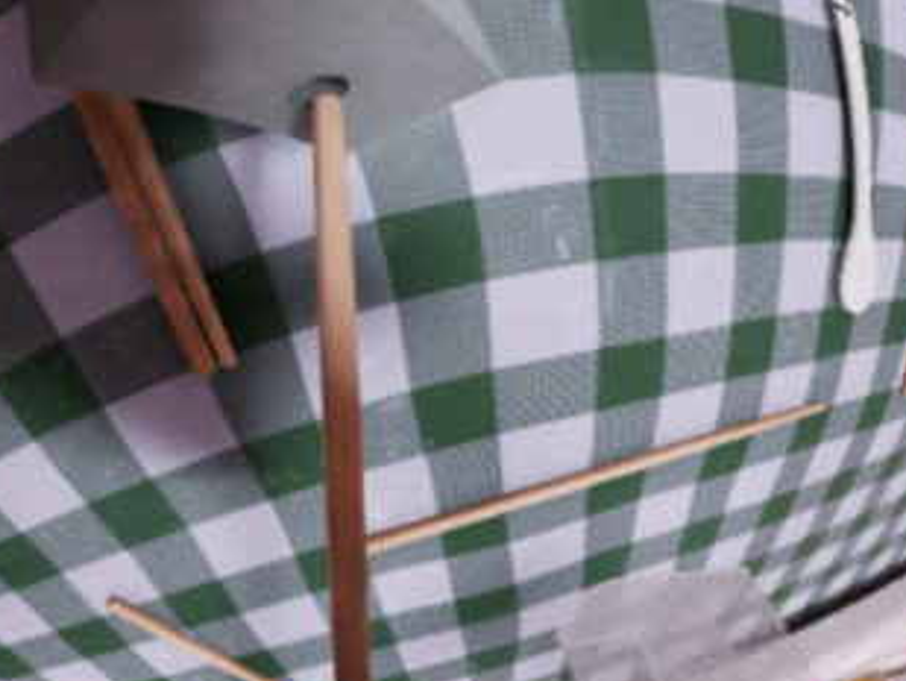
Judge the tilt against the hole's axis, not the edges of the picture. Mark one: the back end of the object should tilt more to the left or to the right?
right
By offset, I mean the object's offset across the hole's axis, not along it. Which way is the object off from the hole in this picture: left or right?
right
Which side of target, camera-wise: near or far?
Near.
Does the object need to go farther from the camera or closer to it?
Farther from the camera, by 1.8 mm.
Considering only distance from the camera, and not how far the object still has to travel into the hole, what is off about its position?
It is too close to the camera
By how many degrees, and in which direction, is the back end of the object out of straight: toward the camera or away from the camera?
4°, away from the camera
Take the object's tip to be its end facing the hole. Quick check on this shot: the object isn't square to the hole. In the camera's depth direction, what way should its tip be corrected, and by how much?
Away from the camera, 4°
